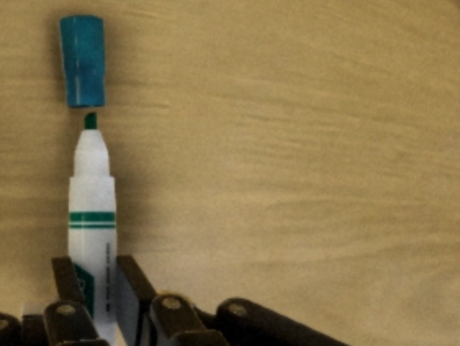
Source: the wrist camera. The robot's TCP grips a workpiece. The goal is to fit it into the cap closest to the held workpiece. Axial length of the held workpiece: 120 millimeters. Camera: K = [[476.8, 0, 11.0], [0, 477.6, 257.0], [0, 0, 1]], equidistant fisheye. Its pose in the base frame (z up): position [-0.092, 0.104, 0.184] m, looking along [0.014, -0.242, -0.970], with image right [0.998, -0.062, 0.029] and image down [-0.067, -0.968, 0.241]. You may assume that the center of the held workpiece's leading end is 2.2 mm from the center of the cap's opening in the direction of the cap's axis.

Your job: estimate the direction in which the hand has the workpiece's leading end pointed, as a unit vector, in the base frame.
[0.06, 0.98, -0.17]
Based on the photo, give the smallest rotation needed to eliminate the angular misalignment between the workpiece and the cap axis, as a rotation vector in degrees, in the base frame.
[9, 0, 3]
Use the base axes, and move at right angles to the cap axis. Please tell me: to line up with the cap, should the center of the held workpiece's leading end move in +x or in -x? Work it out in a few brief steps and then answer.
Move right ≈ -1.7 mm, along [0.98, 0.00, 0.19]
Move away from the camera ≈ 1.6 mm, along [0.19, -0.01, -0.98]
x: -1.7 × 0.98 + 1.6 × 0.19 = -1.4 mm
Answer: -x
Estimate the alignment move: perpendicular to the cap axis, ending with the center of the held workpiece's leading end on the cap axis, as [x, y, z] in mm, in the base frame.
[-1.3, 0.0, -1.9]
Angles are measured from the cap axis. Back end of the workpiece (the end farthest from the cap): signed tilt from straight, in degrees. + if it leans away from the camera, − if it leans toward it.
-10°
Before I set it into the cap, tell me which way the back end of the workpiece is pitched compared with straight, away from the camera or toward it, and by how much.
Toward the camera by 10°
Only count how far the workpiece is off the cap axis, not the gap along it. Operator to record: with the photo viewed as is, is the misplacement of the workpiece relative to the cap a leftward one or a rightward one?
Rightward
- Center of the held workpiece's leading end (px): (91, 111)
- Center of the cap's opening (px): (86, 106)
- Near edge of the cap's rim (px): (86, 104)
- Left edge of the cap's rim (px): (68, 106)
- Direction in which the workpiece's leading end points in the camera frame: [-0.01, -1.00, -0.07]
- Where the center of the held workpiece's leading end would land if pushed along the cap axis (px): (90, 105)
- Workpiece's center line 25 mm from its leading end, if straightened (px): (94, 179)
